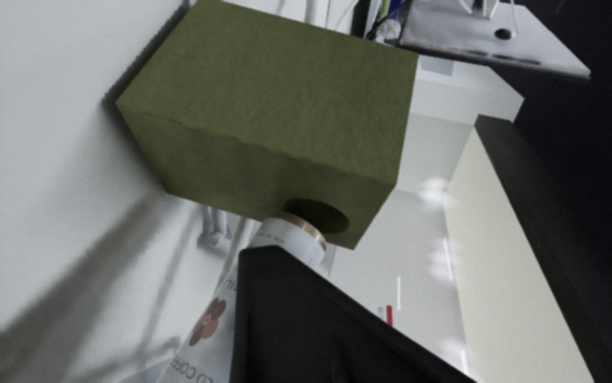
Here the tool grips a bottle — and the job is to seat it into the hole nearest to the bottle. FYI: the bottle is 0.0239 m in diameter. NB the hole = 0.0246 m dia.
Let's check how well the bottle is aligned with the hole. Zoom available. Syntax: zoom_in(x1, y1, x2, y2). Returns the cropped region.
zoom_in(130, 83, 430, 383)
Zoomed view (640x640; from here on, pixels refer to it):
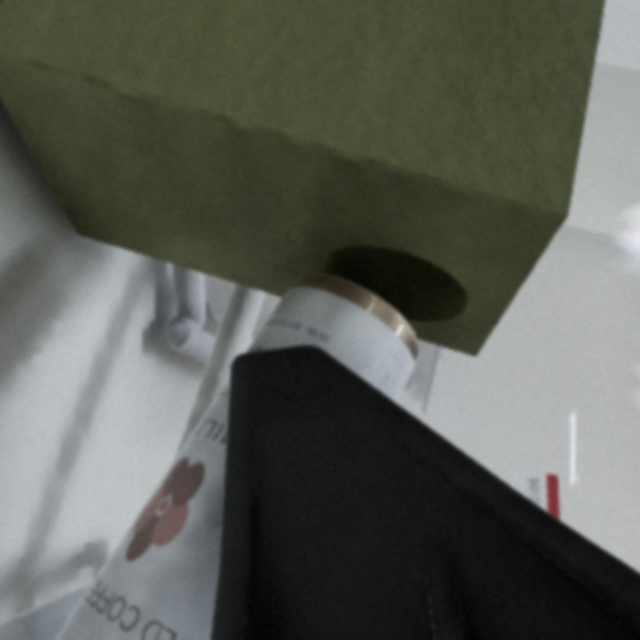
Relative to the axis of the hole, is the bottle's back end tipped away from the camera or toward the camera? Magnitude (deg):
Toward, 1°
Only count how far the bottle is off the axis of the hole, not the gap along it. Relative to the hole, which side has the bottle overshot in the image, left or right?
Left
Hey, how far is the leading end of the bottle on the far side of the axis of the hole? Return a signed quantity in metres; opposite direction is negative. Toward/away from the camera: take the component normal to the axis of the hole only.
0.0013
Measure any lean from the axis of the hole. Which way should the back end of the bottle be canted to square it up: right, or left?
It should be canted right.
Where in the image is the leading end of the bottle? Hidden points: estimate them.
(358, 314)
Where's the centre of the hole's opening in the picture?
(395, 286)
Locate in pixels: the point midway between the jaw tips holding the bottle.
(292, 387)
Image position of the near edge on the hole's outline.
(407, 253)
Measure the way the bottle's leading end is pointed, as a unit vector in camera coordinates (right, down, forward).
[0.46, -0.74, 0.49]
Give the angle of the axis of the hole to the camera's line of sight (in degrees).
64°
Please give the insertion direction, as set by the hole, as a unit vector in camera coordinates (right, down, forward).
[0.28, -0.83, 0.49]
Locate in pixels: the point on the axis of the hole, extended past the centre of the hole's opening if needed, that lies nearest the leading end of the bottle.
(385, 319)
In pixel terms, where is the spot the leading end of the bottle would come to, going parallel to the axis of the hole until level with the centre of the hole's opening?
(369, 281)
